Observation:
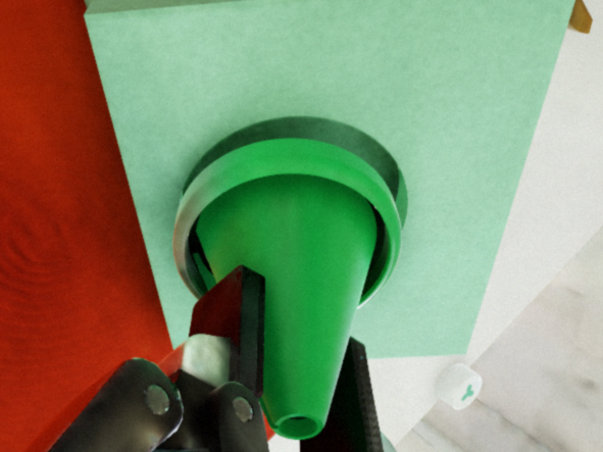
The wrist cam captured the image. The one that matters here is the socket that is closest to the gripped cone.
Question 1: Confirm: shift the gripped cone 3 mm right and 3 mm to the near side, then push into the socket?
Yes. It's already straight, so go ahead.
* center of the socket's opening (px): [292, 219]
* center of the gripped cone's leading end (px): [285, 235]
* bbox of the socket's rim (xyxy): [179, 116, 407, 298]
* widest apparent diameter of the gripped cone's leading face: 222 px
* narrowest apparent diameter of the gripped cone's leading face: 172 px
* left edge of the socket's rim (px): [181, 230]
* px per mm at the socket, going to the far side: 2.4
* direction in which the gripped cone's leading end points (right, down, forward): [0.02, -0.68, 0.73]
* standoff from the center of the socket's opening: 4 mm
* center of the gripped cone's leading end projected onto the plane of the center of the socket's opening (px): [284, 226]
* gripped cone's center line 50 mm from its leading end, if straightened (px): [295, 361]
